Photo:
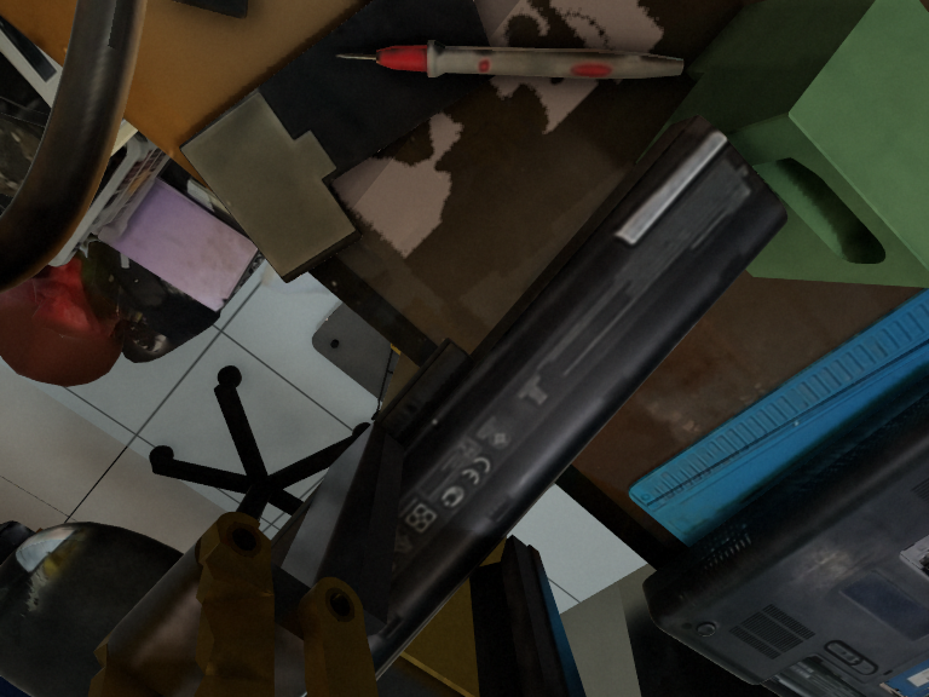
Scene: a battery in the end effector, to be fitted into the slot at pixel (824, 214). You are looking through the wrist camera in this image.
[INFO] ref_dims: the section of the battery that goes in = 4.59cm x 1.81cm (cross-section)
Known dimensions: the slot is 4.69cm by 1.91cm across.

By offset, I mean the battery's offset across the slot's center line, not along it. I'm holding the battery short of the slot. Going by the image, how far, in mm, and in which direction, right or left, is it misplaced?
27.6 mm, left
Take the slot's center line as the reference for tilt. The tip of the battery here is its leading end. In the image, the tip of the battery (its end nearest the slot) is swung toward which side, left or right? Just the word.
right
